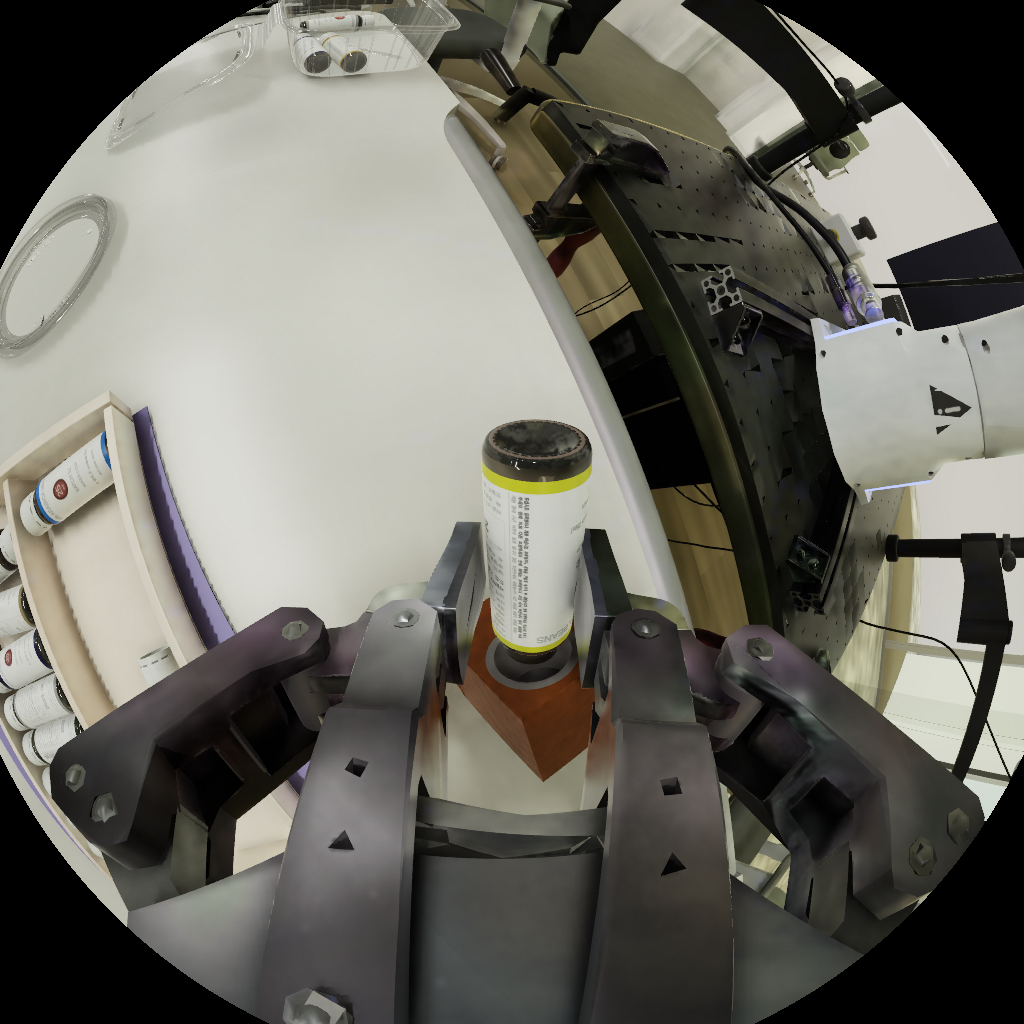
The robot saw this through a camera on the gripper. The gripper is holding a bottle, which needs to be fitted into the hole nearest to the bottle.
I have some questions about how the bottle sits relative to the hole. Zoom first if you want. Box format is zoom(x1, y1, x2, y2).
zoom(360, 370, 760, 770)
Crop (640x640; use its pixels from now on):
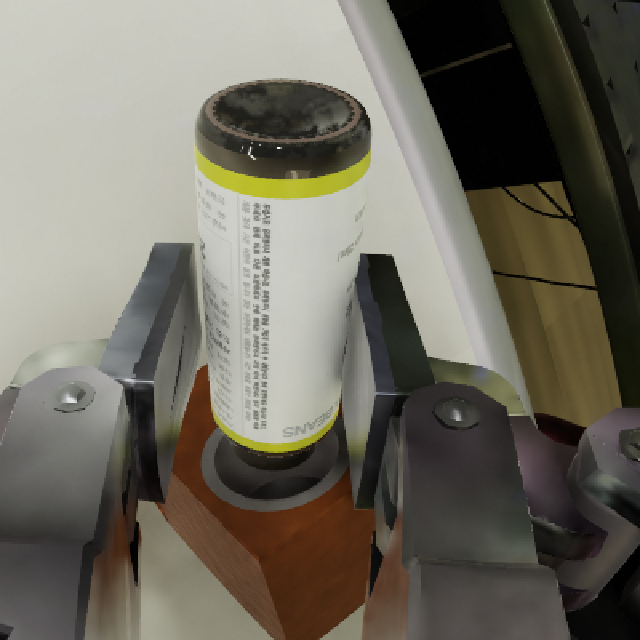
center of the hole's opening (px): (275, 451)
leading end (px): (273, 433)
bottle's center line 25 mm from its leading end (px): (276, 349)
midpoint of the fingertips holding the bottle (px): (276, 302)
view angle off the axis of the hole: 43 deg
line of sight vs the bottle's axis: 36 deg
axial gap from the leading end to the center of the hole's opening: 5 mm
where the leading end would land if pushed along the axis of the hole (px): (277, 451)
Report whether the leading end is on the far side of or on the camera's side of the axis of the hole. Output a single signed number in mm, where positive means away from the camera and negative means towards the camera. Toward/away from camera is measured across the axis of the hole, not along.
0
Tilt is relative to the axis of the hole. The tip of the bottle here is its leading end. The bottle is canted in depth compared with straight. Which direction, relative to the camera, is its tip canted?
Away from the camera
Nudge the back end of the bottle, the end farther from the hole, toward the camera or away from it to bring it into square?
Away from it
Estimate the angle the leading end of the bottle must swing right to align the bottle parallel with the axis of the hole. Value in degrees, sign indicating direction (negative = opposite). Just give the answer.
9
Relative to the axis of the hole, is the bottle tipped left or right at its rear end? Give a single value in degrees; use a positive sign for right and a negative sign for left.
9
